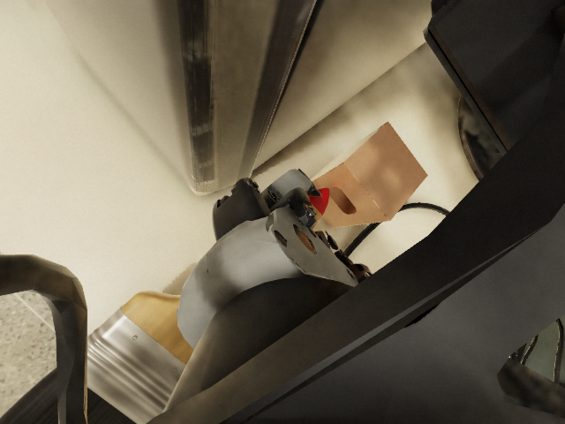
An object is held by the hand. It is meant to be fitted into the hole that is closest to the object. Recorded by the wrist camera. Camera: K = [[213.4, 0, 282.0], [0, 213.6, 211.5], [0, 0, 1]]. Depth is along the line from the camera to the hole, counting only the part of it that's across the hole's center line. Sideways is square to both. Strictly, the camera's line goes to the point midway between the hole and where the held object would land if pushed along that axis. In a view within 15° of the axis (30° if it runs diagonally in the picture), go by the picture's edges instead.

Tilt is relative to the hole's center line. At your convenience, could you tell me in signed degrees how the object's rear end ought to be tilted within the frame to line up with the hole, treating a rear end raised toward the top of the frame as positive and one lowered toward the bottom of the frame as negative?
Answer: +5°
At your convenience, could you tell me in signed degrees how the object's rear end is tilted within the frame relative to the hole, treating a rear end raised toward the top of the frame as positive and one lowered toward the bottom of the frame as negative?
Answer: -5°
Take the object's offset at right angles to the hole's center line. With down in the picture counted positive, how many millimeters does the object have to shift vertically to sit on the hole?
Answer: 15.9 mm
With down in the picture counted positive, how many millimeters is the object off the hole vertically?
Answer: -15.9 mm
